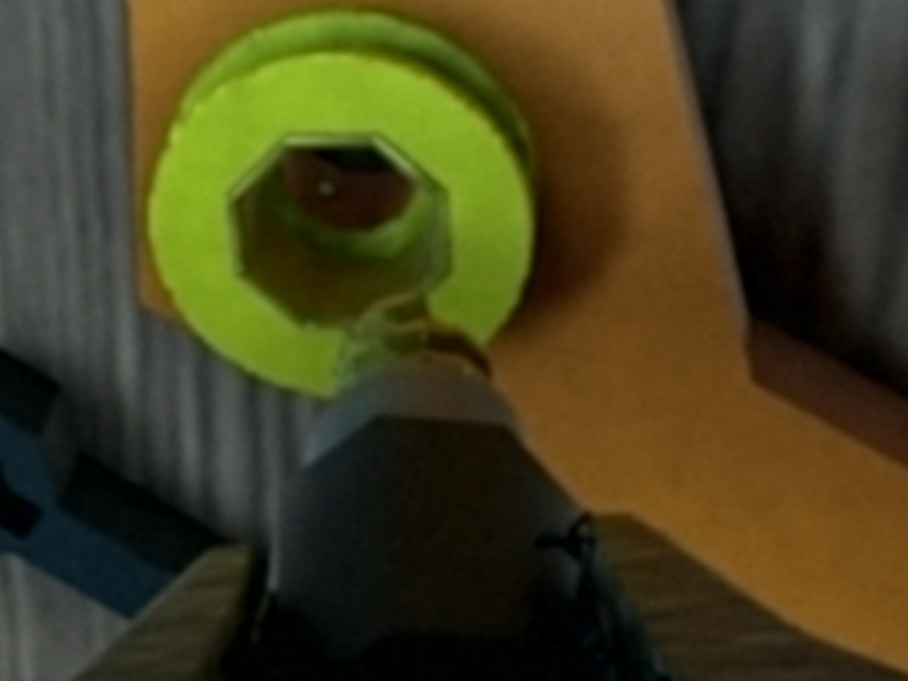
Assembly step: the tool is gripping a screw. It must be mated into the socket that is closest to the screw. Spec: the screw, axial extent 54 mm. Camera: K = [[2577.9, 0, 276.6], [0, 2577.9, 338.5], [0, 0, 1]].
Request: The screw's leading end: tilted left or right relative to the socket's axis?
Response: Left
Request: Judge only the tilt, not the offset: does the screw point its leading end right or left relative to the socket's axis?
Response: Left
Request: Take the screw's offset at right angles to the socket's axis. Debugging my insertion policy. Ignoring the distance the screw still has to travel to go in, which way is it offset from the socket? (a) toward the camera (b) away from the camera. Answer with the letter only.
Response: a
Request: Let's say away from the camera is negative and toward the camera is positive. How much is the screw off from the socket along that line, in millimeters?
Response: +6 mm
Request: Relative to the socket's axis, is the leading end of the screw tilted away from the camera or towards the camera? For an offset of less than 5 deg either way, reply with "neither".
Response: neither
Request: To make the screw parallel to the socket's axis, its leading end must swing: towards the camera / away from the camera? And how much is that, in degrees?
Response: Towards, 4 deg
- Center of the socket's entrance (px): [339, 235]
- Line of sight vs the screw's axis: 28 deg
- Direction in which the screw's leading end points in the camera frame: [0.01, -0.46, 0.89]
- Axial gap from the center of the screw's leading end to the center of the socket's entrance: 28 mm
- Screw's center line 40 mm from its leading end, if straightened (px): [361, 671]
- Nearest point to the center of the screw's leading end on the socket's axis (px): [302, 402]
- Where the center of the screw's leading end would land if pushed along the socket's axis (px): [437, 192]
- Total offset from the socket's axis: 10 mm
